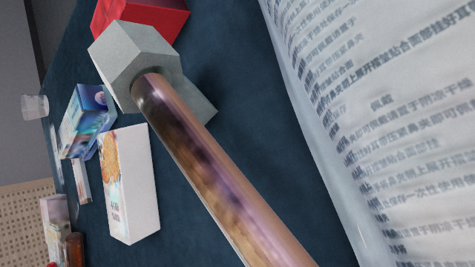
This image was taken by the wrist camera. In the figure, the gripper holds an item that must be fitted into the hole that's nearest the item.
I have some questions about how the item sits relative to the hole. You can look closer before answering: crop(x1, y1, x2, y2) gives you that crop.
crop(90, 60, 230, 200)
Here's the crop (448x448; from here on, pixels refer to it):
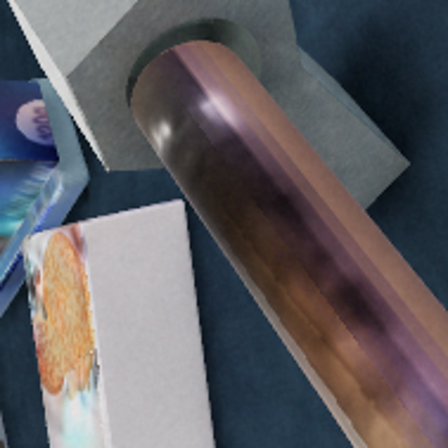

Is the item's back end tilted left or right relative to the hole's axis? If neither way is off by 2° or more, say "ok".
ok

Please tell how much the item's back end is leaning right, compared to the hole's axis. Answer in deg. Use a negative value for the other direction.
0

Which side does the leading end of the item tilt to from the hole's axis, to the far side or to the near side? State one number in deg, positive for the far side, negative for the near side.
1

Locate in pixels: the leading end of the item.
x=187, y=88

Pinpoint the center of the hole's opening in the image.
x=196, y=80

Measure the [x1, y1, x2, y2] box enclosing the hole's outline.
[126, 17, 261, 137]

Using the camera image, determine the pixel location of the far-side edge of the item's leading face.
x=214, y=123

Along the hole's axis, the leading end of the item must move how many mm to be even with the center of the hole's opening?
0.4 mm

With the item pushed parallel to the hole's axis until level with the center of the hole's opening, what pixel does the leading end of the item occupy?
x=186, y=87

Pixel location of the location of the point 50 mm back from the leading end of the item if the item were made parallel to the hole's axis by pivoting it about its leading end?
x=312, y=255

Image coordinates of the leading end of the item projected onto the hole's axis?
x=197, y=81

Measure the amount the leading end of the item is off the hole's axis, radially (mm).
2.5 mm
